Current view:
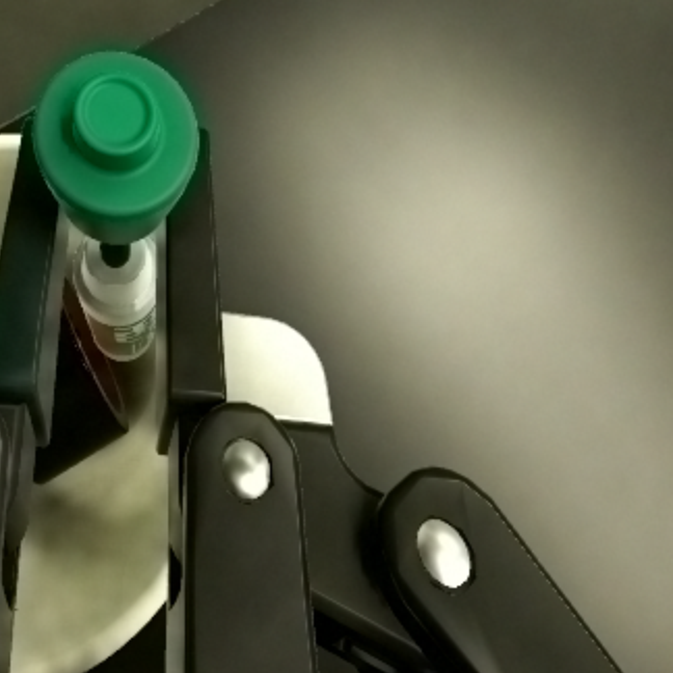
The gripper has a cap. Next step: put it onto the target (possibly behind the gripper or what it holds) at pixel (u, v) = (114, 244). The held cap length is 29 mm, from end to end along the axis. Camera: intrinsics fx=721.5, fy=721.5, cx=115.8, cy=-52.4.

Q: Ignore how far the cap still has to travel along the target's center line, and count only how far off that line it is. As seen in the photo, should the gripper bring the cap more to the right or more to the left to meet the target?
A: It should bring it more to the left.

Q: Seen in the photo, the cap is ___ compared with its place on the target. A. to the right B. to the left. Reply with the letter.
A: A

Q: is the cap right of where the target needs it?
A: yes

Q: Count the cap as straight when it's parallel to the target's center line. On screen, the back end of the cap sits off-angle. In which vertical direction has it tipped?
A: Up

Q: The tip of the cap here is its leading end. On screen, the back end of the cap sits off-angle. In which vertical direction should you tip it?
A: Down

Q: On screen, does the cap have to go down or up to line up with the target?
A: Down

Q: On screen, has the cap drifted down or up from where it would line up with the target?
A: Up

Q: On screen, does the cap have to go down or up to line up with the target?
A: Down

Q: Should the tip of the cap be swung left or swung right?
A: It should be swung right.

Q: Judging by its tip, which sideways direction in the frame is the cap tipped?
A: Left

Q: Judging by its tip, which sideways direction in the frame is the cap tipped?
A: Left
